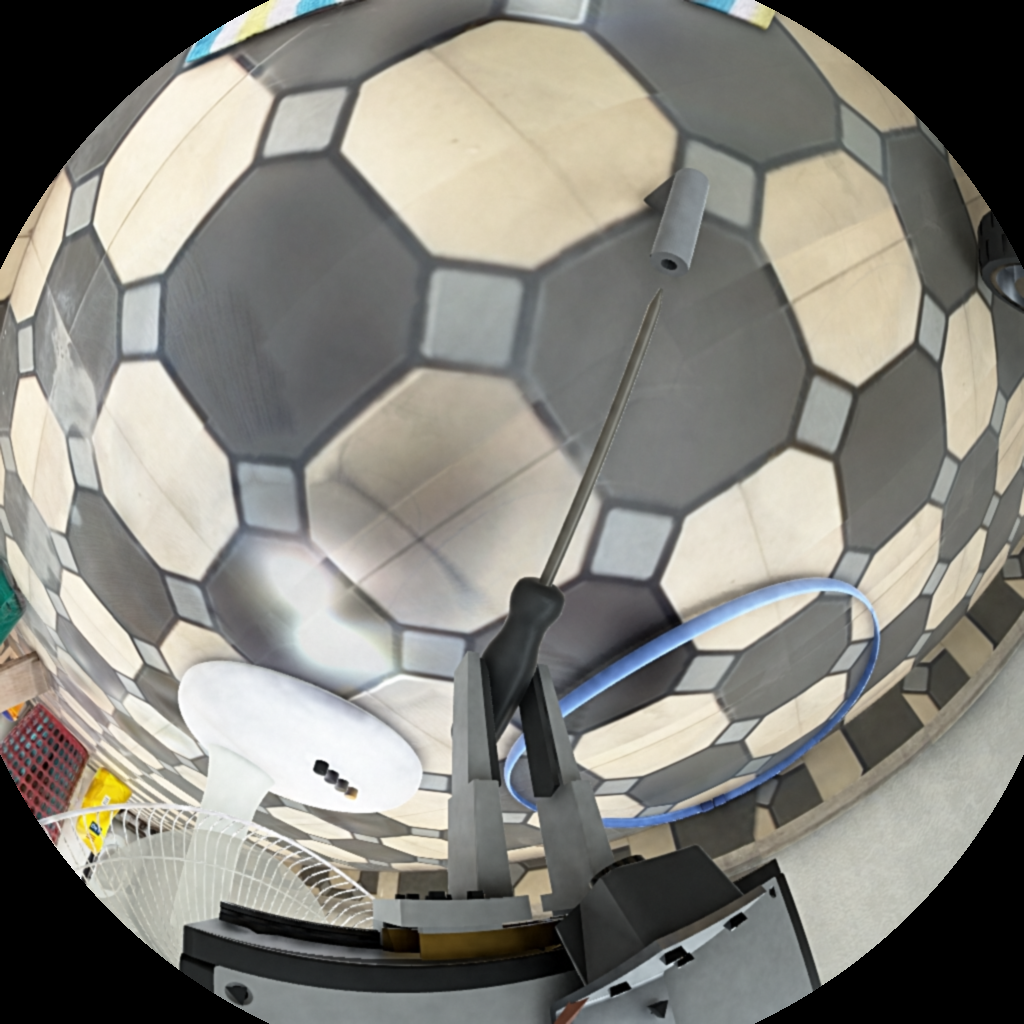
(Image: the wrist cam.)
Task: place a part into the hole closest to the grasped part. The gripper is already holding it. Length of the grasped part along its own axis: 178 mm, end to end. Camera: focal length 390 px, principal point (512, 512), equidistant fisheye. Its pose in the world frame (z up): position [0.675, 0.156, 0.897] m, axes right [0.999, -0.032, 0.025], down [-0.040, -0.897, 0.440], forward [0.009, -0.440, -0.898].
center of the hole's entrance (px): (668, 264)
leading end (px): (661, 289)
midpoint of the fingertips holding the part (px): (501, 671)
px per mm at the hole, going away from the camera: 1.7
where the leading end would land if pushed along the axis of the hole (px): (666, 272)
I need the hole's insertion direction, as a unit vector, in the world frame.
[0.39, 0.86, -0.32]
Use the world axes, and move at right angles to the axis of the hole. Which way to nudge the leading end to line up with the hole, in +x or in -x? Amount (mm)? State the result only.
-x, 1 mm
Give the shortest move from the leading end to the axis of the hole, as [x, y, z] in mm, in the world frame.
[-0.9, 2.1, 4.6]
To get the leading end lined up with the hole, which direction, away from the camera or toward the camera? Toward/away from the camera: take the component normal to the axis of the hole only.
toward
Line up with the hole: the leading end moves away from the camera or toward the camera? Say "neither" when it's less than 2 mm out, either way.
toward
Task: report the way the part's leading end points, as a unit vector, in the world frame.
[0.41, 0.87, -0.29]
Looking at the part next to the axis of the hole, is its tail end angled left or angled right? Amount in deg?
left, 1 degree
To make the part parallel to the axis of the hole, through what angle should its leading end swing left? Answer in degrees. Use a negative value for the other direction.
1
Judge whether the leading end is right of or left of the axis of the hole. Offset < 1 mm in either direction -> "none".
none
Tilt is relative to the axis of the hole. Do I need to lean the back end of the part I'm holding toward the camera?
Yes.
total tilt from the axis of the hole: 2 degrees
